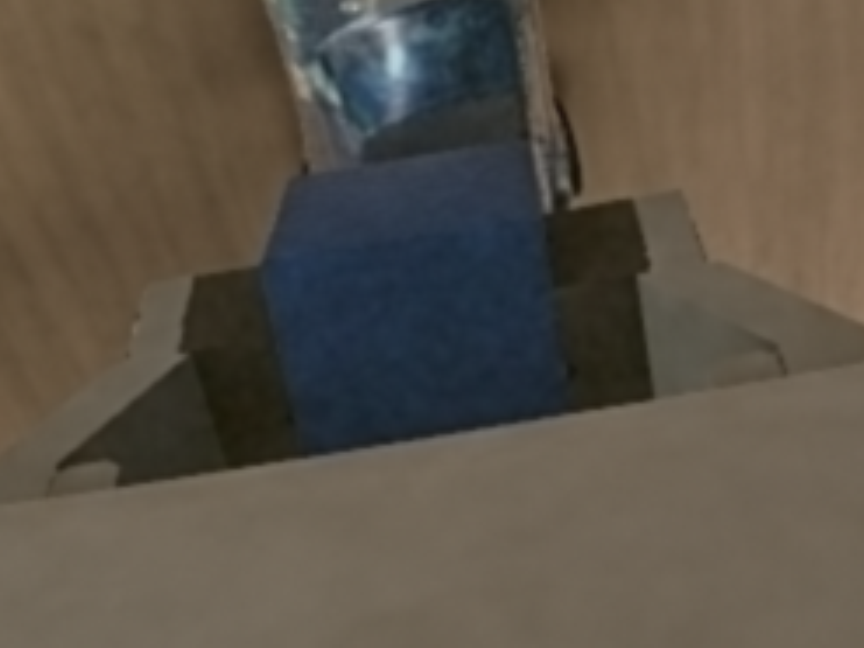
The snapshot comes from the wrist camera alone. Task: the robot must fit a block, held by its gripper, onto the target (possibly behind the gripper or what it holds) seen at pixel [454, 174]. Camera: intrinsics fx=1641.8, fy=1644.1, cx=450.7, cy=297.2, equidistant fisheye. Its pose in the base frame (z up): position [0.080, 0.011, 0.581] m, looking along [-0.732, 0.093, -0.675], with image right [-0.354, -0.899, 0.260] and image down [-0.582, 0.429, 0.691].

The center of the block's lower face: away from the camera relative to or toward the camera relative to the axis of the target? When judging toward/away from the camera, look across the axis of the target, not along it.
Toward
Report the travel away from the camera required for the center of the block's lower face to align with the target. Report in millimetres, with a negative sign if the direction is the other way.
+5.6
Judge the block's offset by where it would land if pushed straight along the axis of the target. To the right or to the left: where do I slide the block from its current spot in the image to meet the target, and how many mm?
To the right, 6.3 mm
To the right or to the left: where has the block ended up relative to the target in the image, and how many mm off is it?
To the left, 6.3 mm
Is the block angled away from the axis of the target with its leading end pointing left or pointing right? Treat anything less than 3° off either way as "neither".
Right
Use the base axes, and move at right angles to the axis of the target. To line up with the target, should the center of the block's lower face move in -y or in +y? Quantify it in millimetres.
-y, 5.7 mm
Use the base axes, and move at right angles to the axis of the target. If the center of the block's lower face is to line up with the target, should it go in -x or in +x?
-x
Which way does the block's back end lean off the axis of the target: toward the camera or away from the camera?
Toward
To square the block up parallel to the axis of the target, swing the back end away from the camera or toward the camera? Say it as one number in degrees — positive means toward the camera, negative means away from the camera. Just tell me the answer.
-27
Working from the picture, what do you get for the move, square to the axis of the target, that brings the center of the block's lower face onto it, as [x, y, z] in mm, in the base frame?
[-6.3, -5.7, 0.0]
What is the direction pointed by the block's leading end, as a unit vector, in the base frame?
[-0.46, -0.08, -0.88]
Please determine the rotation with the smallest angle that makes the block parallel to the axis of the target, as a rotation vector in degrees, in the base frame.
[5, -28, 0]
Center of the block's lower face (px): [428, 270]
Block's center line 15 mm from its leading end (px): [425, 327]
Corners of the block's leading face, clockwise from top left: [285, 176], [530, 136], [565, 361], [333, 397]
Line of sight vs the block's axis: 21°
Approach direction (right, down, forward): [-0.26, -0.69, 0.67]
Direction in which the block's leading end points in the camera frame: [0.01, -0.37, 0.93]
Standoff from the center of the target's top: 17.9 mm
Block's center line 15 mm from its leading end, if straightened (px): [467, 376]
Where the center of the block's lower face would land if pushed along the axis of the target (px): [388, 160]
